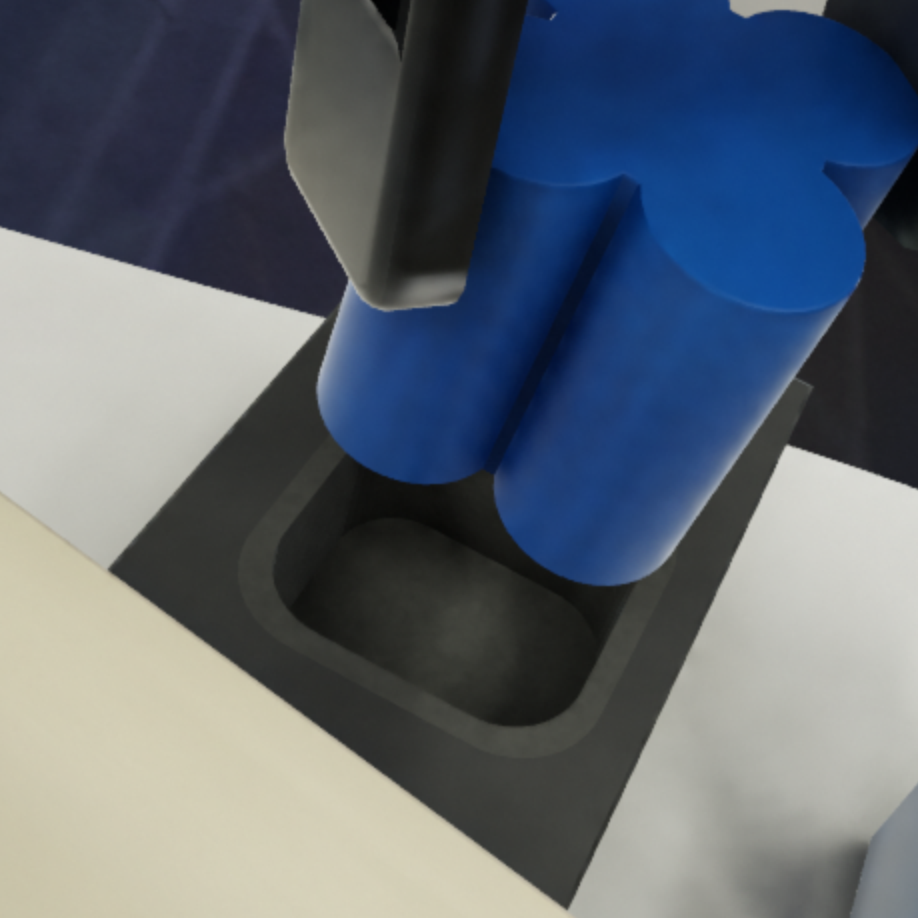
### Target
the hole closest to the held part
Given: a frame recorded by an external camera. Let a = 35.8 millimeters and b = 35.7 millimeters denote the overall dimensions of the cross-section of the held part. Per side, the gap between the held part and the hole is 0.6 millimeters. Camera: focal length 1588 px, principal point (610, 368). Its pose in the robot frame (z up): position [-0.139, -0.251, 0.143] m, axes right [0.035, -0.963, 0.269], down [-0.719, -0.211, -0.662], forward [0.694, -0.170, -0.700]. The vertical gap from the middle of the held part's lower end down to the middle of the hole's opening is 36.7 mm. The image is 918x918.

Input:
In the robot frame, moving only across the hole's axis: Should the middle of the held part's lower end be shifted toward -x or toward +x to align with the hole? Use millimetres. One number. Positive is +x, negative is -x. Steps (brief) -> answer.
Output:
Move to the right ≈ -1.2 mm, along [-0.18, -0.98, 0.00]
Move away from the viewer ≈ 7.1 mm, along [0.98, -0.18, 0.00]
x: -1.2 × -0.18 + 7.1 × 0.98 = 7.2 mm
Answer: 7.2
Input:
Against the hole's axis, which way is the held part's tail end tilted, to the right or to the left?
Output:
right
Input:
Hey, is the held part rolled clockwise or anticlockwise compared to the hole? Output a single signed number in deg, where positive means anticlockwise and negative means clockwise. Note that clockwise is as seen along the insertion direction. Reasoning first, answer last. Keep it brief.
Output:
Across its bottom, its midline runs from (375, 295) to (706, 480)
Matched to the hole, that would run from (377, 292) to (704, 483)
So it's rolled about 1° anticlockwise
Answer: 1
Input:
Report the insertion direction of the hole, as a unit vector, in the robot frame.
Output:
[0.00, 0.00, -1.00]
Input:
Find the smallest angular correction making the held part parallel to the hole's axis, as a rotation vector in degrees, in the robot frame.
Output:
[-3, 5, 0]
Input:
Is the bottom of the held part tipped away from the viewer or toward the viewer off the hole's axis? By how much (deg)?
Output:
4° away
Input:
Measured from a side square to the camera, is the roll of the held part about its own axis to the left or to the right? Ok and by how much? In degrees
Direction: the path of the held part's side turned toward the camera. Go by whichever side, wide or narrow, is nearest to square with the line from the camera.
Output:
4° left
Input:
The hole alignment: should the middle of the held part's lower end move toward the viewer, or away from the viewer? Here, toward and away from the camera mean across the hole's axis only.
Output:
away
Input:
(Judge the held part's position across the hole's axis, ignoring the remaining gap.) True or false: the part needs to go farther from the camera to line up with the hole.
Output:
True
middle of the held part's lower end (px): (540, 387)
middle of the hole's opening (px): (468, 553)
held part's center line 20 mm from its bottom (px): (607, 250)
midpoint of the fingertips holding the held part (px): (640, 231)
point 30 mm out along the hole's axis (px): (530, 379)
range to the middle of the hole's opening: 18.2 cm
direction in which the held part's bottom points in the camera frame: [-0.32, 0.59, 0.74]
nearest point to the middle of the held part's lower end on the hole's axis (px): (547, 333)
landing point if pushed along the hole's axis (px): (461, 605)
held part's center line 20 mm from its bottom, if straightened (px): (596, 234)
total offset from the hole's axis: 7.2 mm
